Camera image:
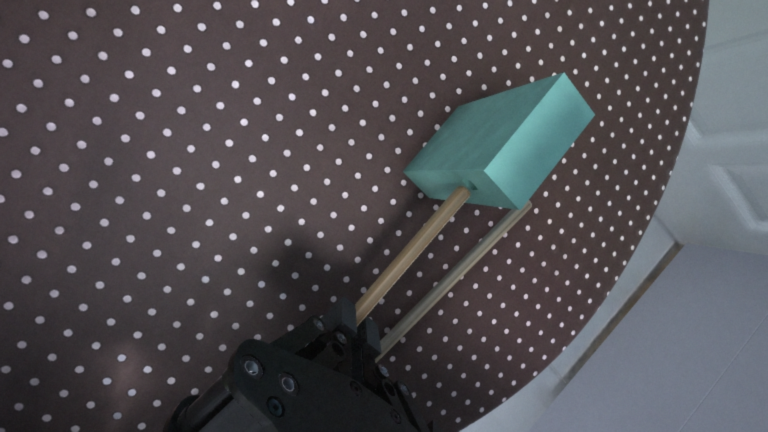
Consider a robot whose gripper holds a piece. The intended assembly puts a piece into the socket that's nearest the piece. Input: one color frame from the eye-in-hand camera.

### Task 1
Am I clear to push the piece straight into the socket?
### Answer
Not yet. Tilt the piece's back end 4° closer to the camera, pivoting on its leading end. Shift the piece 1.9 mm closer to the camera. Then slide it straight in.
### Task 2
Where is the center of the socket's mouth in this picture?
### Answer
x=469, y=184
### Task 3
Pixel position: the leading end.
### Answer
x=465, y=188
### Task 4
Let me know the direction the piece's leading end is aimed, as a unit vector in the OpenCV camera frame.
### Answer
[0.66, -0.75, 0.07]
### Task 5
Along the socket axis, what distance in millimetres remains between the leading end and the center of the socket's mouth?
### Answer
1.9 mm
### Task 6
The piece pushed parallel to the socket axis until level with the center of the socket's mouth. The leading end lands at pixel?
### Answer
x=468, y=185
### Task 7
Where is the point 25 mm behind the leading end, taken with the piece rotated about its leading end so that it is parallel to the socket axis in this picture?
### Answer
x=428, y=234
